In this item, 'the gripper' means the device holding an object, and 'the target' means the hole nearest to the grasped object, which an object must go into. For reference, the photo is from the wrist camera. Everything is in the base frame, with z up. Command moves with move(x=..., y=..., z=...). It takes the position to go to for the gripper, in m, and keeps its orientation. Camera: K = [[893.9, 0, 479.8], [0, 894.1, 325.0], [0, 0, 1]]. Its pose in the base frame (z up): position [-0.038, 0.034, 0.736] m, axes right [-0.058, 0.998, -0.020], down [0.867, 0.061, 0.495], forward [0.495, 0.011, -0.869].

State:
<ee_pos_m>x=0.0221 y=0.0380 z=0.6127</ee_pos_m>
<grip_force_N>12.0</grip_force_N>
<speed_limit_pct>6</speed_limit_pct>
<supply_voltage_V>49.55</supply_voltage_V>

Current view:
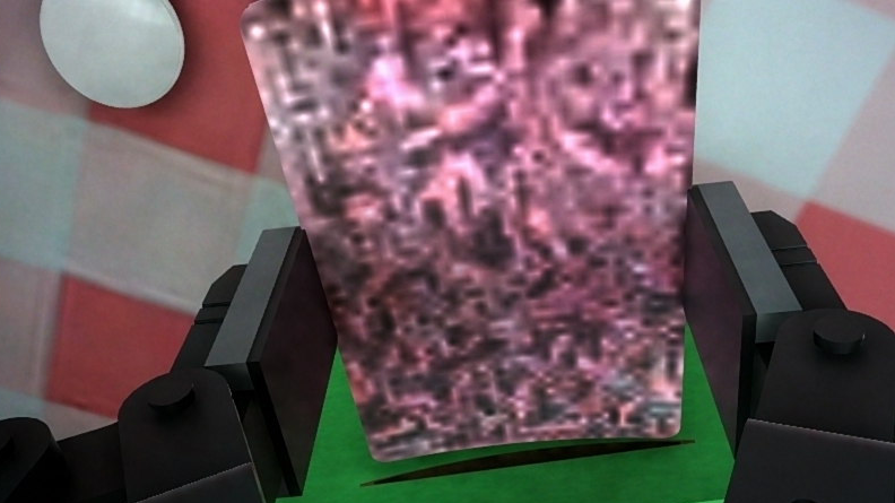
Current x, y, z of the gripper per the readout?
x=0.0221 y=0.0380 z=0.6127
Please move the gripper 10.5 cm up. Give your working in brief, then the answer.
Now at x=0.0221 y=0.0380 z=0.6127
Move by x=0.0000 y=0.0000 z=0.1050
x: 0.0221 + 0.0000 = 0.0221
y: 0.0380 + 0.0000 = 0.0380
z: 0.6127 + 0.1050 = 0.7177
Answer: move(x=0.0221, y=0.0380, z=0.7177)
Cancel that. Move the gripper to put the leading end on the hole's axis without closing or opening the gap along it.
move(x=0.0222, y=0.0375, z=0.6128)
